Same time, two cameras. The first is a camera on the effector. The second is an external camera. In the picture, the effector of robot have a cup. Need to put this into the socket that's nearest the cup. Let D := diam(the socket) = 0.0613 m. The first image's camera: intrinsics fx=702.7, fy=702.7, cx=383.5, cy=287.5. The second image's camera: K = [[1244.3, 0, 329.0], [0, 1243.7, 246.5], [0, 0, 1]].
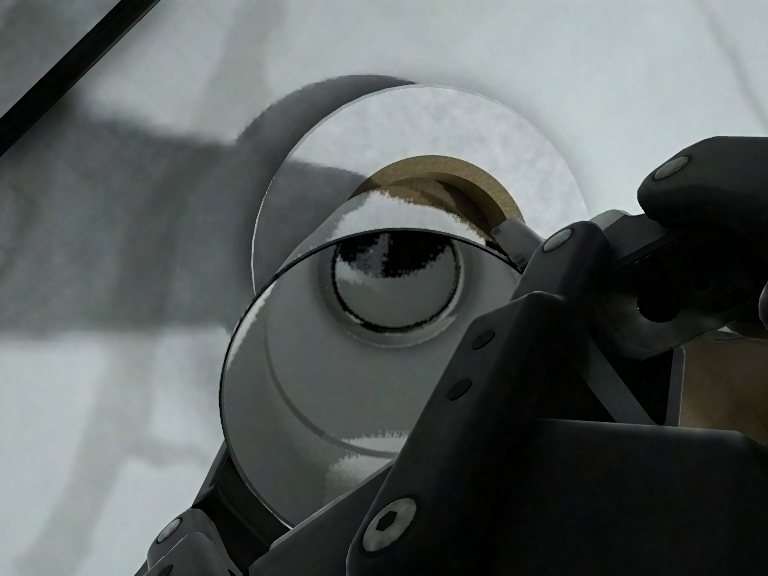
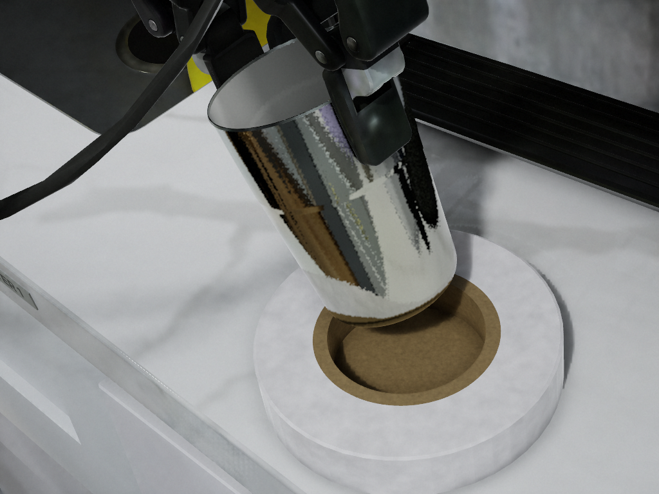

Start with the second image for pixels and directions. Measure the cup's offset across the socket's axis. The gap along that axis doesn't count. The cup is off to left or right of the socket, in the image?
Left
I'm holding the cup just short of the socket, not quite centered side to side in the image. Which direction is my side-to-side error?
Leftward.
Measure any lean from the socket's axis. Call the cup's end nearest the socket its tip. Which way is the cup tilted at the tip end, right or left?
Right
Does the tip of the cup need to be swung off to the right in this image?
No.
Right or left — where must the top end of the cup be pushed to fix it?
It must be pushed to the right.
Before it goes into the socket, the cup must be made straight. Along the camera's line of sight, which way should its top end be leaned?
Toward the camera
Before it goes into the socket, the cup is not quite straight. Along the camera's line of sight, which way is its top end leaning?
Away from the camera
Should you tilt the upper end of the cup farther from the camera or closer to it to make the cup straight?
closer
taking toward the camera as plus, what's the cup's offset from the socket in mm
-15.0 mm
